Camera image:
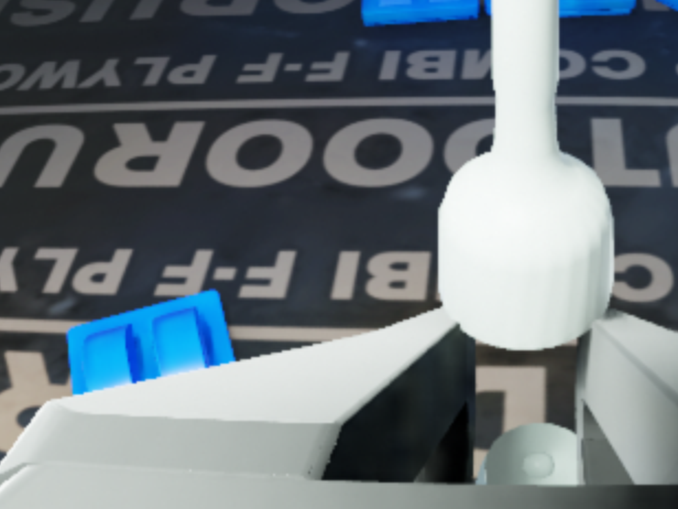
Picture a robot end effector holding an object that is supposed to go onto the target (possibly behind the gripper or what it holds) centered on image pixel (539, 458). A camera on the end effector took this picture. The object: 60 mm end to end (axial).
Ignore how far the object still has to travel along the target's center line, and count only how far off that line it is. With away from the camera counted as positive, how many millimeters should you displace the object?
-2 mm
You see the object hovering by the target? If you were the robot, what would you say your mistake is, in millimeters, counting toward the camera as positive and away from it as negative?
-2 mm
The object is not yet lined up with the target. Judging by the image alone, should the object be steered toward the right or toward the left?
Toward the right
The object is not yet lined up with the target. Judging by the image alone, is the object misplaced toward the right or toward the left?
Toward the left
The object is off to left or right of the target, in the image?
Left
